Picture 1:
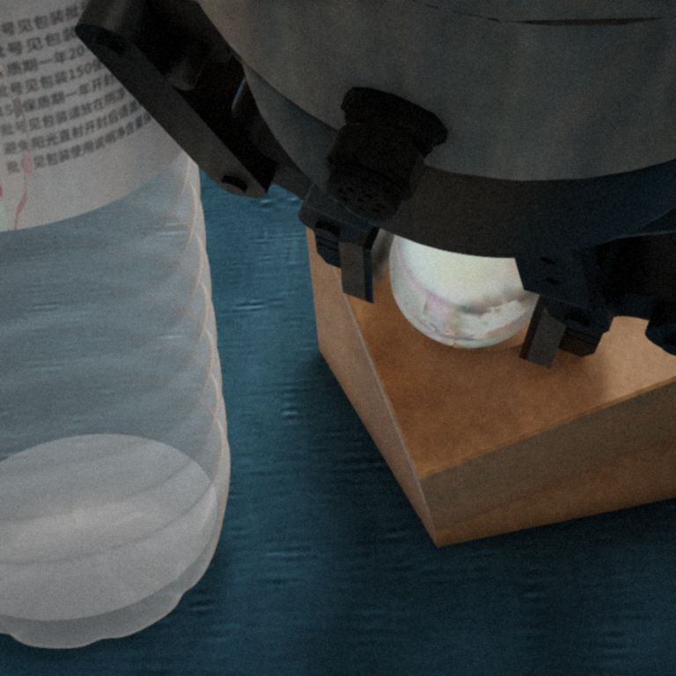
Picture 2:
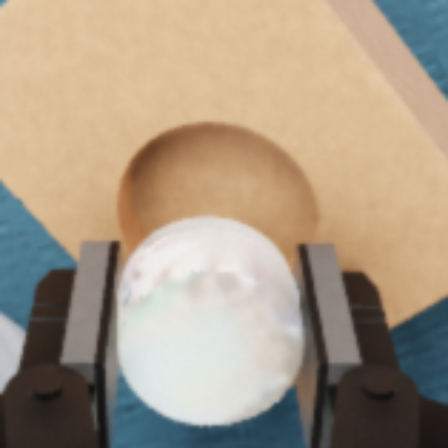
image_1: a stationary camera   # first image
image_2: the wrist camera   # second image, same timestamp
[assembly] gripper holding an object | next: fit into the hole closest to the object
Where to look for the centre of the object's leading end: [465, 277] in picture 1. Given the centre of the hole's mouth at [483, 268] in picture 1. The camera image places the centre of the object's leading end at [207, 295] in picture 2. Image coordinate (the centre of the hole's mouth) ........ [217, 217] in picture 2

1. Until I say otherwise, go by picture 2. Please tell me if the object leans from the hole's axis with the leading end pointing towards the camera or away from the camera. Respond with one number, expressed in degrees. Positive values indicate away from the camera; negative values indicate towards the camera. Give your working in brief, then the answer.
Leading end at [207, 295]
10 mm back along its center line: [209, 322]
If it were straight, that would be at [198, 324]
The difference has a component of 4.6 px towards the camera
At about 4.86 px/mm, that's 4.6 / 4.86 = 0.9 mm
Its back end leans asin(0.9 / 10) = 5° that way, so its leading end points away from the camera
So: 5
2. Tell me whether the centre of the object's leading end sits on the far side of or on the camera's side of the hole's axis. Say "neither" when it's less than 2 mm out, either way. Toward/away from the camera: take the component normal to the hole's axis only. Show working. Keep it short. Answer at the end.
Picture 2: leading end at [207, 295], hole at [217, 217]
Picture 1: leading end at [465, 277], hole at [483, 268]
Let g be the gap along the axis, d the offset away from picture 2's camera, and s the offset to the right in picture 2
s ≈ 2.7 mm
In picture 2 it looks 14.0 mm out along the axis: 0.47 g + 0.88 d - 0.01 s = 14.0
In picture 1 it looks -1.1 mm out along the axis: 0.44 g - 0.65 d - 0.61 s = -1.1
Solving: g = 13.9 mm, d = 8.5 mm
So: far side
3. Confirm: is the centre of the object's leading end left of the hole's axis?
no
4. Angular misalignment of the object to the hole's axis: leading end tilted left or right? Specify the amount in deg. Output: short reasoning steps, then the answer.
Leading end at [207, 295]
10 mm back along its center line: [209, 322]
If it were straight, that would be at [198, 324]
The difference has a component of 9.7 px right
At about 5.83 px/mm, that's 9.7 / 5.83 = 1.7 mm
Its back end leans asin(1.7 / 10) = 10° that way, so its leading end points left
So: left, 10°
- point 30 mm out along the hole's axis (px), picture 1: [471, 201]
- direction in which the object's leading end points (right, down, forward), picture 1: [-0.04, 0.39, 0.92]
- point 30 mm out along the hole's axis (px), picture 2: [190, 298]
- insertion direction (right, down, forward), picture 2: [0.11, -0.46, 0.88]
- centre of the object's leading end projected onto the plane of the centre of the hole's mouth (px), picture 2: [218, 258]
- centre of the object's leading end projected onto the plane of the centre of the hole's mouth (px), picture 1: [471, 305]
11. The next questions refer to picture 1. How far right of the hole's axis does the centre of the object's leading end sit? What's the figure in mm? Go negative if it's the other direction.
-4.0
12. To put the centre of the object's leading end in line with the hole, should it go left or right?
right
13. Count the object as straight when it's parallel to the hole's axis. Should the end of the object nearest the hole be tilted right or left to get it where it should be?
right
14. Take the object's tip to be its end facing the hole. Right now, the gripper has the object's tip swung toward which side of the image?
Left
